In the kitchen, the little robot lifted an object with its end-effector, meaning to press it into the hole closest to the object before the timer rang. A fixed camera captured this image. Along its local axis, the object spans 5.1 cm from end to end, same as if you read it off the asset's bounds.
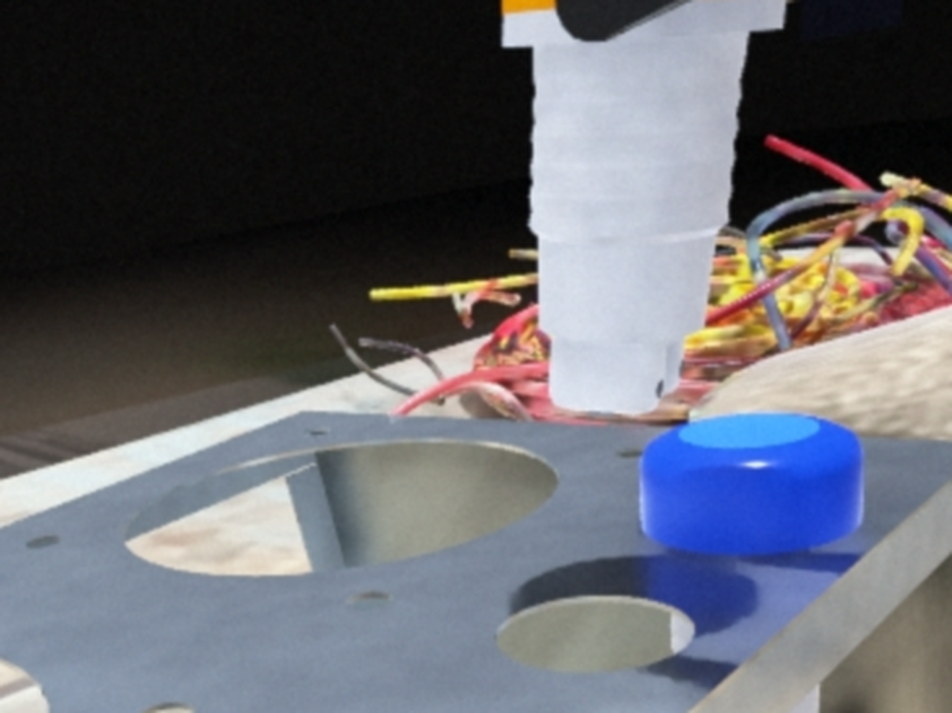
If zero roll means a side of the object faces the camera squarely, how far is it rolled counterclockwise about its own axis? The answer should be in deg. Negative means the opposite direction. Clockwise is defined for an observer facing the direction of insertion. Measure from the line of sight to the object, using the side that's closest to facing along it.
-15

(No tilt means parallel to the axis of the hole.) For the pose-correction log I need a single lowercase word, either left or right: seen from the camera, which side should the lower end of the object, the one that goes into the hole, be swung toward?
right

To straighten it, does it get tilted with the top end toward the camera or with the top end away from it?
Top away

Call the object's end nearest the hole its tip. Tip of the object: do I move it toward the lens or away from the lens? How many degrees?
Toward the lens, 2°

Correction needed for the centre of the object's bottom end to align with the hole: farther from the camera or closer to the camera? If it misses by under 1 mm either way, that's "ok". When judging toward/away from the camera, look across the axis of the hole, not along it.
Closer

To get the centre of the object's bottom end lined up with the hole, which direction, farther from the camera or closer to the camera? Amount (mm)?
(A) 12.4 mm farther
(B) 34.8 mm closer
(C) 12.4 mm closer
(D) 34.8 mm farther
C

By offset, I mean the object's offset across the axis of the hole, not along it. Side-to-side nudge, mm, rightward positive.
-3.7 mm

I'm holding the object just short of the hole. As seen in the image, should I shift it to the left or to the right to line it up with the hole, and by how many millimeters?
To the left, 3.7 mm
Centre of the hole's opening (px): (592, 631)
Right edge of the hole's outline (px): (694, 627)
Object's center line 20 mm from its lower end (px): (626, 219)
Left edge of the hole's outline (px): (494, 635)
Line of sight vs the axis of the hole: 67°
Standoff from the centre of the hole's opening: 23.0 mm
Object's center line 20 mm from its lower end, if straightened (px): (607, 220)
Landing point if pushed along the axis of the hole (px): (623, 589)
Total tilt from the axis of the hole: 6°
